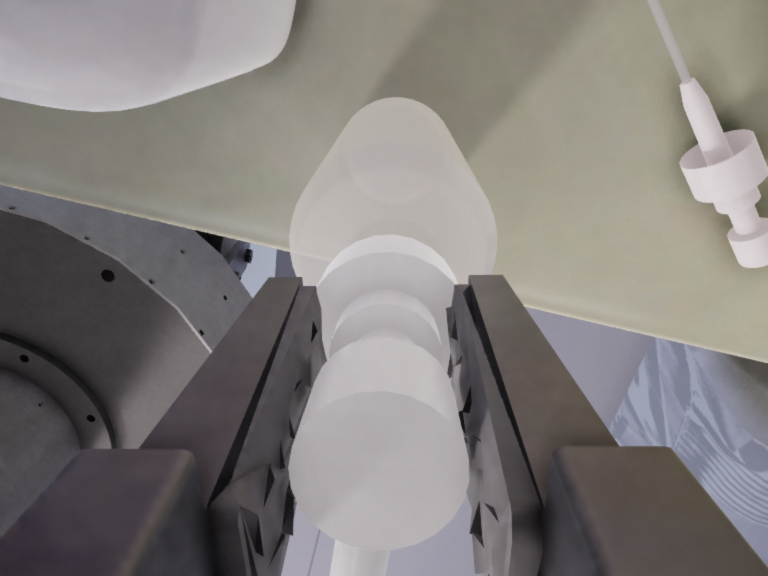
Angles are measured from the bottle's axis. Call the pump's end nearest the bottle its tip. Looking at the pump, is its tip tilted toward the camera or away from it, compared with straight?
away

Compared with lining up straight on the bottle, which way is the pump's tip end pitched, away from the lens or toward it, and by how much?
Away from the lens, 6.9°

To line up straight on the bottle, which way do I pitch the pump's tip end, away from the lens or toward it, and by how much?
Toward the lens, 6.9°
